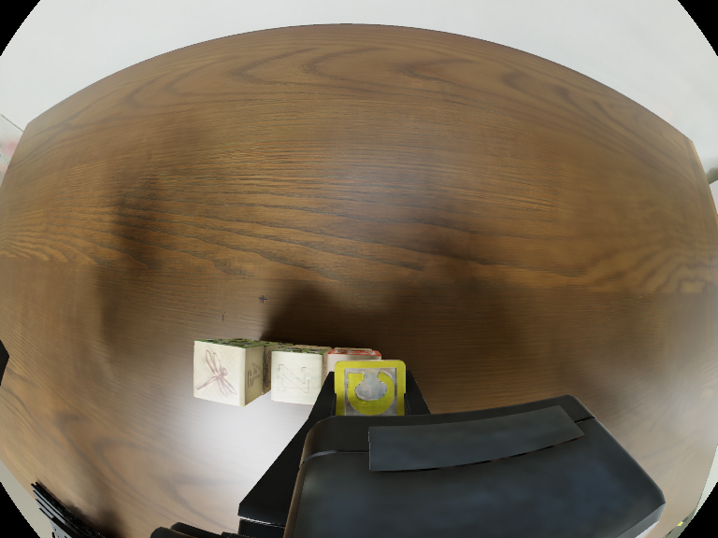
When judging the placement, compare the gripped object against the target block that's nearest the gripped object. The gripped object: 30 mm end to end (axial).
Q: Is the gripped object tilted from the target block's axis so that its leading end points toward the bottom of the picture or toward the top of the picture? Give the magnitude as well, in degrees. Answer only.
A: Down, 6°

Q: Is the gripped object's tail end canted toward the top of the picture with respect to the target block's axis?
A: Yes

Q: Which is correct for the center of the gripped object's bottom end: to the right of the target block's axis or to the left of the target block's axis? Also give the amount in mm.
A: Right, 7.6 mm

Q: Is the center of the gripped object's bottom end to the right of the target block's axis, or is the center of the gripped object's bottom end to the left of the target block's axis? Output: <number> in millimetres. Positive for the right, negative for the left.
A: 7.6

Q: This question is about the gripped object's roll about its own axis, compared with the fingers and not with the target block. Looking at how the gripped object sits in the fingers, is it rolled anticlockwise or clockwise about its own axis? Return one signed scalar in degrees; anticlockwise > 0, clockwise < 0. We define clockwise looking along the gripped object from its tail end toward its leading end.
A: 1

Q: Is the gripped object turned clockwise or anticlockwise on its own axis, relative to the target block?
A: Anticlockwise

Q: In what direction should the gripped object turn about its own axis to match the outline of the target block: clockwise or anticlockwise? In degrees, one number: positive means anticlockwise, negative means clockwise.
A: -3

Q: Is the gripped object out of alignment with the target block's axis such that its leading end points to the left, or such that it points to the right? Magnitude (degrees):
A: Left, 1°

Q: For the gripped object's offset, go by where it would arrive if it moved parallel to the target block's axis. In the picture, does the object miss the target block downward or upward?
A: It misses downward in the picture.

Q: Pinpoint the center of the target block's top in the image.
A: (353, 380)

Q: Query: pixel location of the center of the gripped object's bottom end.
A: (367, 388)

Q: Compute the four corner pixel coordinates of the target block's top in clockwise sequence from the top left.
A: (328, 352), (380, 355), (378, 407), (326, 405)

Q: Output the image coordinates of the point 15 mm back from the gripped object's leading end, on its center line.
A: (369, 391)

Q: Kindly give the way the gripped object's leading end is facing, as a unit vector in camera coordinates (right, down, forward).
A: [-0.01, 0.30, 0.95]

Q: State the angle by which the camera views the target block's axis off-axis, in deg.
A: 11°

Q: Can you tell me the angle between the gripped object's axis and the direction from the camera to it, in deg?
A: 6°

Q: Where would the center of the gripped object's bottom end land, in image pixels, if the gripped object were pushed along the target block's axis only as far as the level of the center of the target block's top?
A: (367, 384)
